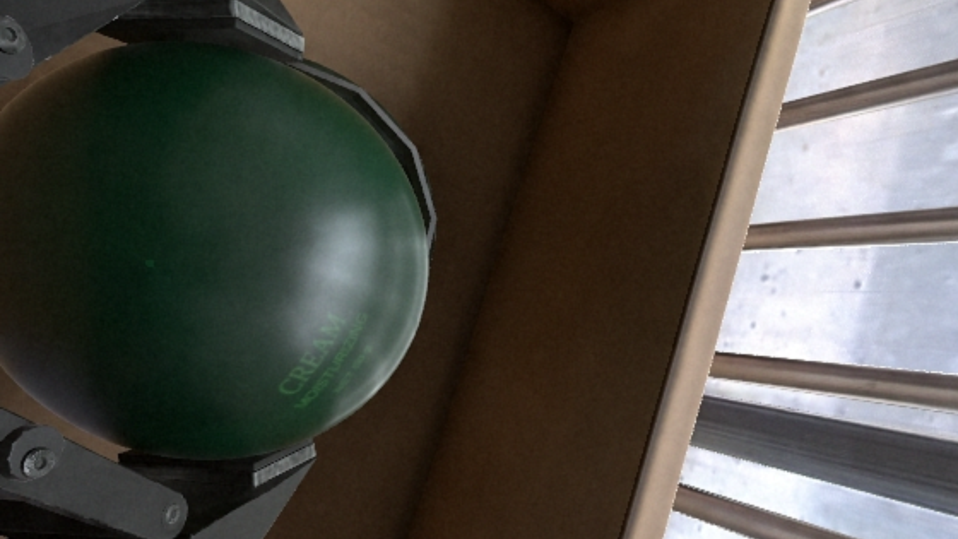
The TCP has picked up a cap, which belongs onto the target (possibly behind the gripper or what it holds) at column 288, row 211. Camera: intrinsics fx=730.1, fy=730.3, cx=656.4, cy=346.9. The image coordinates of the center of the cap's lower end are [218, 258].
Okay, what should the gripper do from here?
Swing the cap's tail end 24.2 deg right and 3.0 deg up in the image, pivoting on its leading end. Move the cap 17.8 mm right and 11.7 mm up in the image. Then slide it straight on.

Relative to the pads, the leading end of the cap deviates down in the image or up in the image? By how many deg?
0.5 deg down

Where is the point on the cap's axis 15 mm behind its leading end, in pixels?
[187, 260]

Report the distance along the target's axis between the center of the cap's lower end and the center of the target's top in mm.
Can't tell exactly when looking along the axis: probably 22 to 43 mm. A side view would settle it.

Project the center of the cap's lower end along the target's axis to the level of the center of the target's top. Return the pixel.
[200, 261]

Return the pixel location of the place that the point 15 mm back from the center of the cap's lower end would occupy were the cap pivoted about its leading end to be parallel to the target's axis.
[230, 255]
